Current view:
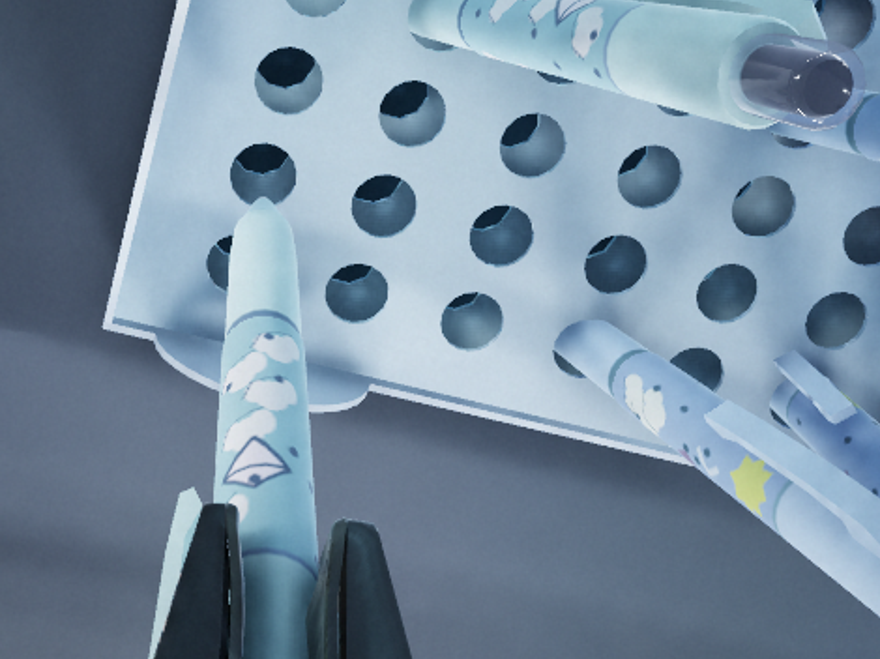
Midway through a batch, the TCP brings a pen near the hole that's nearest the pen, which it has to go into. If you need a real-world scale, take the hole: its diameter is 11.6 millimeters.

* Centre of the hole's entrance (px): [263, 175]
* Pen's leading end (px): [263, 203]
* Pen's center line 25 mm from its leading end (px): [263, 265]
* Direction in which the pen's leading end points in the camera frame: [-0.03, -0.47, 0.88]
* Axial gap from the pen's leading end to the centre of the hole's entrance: 11 mm
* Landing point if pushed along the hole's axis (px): [263, 184]

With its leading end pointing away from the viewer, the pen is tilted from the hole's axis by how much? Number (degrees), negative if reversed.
-6

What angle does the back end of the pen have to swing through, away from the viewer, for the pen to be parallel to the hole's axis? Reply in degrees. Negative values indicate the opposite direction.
-6

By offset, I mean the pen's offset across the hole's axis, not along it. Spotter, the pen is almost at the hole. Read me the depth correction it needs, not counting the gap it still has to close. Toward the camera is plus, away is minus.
+2 mm
